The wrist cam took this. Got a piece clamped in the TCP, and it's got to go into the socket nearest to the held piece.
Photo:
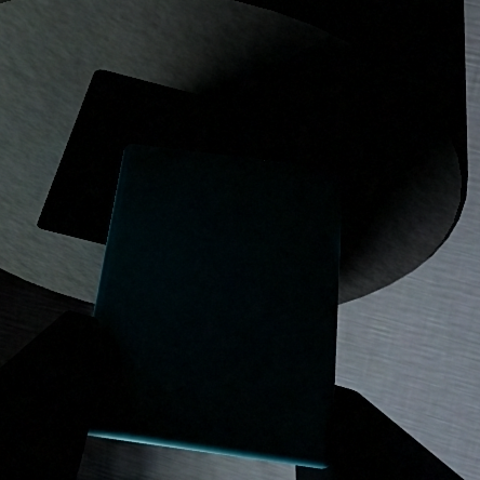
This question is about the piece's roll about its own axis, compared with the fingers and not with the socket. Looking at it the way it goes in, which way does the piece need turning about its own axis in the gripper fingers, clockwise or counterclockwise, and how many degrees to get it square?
14.2° clockwise

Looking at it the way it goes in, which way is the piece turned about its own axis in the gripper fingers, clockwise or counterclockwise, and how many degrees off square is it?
14.2° counterclockwise

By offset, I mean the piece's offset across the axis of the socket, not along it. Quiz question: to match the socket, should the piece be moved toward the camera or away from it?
Toward it

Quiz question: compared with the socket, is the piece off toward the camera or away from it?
Away from it

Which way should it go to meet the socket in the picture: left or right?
Left

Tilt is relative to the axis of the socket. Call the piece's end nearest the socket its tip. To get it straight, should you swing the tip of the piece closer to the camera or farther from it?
closer

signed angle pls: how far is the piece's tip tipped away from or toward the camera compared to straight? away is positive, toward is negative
+3.4°

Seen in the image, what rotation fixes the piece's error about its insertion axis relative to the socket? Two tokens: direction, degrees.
clockwise 13.3

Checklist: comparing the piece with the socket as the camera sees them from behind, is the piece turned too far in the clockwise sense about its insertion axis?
No
